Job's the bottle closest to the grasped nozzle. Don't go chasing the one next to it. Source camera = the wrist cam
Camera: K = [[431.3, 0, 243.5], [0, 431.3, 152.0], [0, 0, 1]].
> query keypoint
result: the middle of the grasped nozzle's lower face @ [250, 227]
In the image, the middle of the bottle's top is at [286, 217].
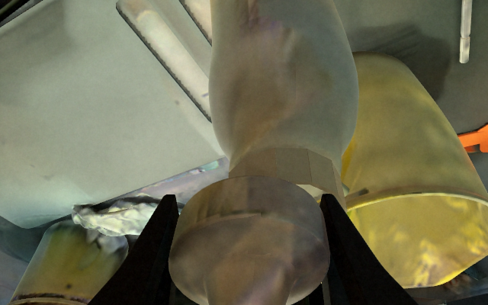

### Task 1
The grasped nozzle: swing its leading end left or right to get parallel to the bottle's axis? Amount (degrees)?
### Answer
Right, 1°

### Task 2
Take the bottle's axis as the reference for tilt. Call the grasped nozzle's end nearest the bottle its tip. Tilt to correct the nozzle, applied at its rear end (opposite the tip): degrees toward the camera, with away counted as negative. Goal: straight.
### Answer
-13°

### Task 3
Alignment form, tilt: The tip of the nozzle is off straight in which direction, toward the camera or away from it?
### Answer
The tip is off straight by 13° away from the camera.

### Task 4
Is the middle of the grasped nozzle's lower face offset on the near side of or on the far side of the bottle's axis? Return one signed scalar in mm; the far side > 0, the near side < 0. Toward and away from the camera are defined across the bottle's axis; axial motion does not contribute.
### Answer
-6.4

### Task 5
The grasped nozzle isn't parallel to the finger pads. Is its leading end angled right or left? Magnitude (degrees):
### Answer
Left, 1°
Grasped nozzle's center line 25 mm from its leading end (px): [253, 296]
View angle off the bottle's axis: 56°
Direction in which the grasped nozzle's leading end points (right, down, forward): [-0.02, -0.57, 0.82]
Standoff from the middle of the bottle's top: 7.0 mm
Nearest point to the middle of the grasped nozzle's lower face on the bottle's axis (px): [287, 236]
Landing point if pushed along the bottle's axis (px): [250, 208]
